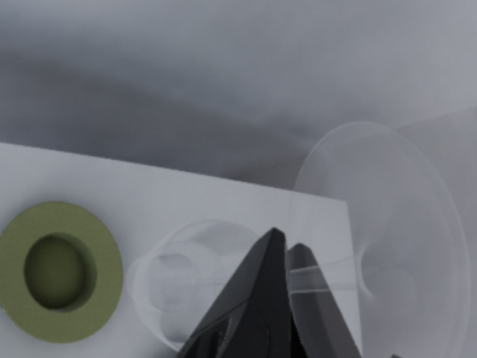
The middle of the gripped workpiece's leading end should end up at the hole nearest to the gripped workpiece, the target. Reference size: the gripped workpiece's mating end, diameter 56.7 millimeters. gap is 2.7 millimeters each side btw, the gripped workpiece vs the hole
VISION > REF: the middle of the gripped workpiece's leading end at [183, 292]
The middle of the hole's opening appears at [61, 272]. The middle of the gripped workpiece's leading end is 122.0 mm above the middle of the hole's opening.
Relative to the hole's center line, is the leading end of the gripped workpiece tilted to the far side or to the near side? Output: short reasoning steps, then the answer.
Leading end at [183, 292]
50 mm back along its center line: [222, 288]
If it were straight, that would be at [256, 292]
The difference has a component of 28.6 px to the near side
At about 1.79 px/mm, that's 28.6 / 1.79 = 16.0 mm
Its back end leans asin(16.0 / 50) = 19° that way, so its leading end points to the far side
=> Far side

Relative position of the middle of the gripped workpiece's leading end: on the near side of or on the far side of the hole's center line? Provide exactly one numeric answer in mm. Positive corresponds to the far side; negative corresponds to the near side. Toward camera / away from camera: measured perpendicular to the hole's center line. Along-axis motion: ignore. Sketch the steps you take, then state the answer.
Leading end at [183, 292], hole at [61, 272]
Gap along the axis ≈ 122.0 mm
Pushed straight in, it lands at [97, 287]
Its miss has a component of 35.6 px to the far side
Scale that way ≈ 1.15 px/mm
Offset = 35.6 / 1.15 = 31.0 mm
=> 31.0

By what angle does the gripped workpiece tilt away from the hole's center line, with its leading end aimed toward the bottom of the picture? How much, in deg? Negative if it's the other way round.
3

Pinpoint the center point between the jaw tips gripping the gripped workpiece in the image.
[277, 244]

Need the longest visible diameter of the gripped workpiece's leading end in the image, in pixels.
103 px

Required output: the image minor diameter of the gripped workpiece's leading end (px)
98 px

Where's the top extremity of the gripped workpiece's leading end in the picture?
[180, 240]

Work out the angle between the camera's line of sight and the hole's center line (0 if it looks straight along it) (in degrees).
15 degrees

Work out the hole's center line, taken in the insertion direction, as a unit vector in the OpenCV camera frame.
[-0.76, 0.17, 0.62]

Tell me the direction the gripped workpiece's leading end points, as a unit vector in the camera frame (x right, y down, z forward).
[-0.51, 0.25, 0.82]

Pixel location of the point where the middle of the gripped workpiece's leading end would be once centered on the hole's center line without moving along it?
[128, 269]
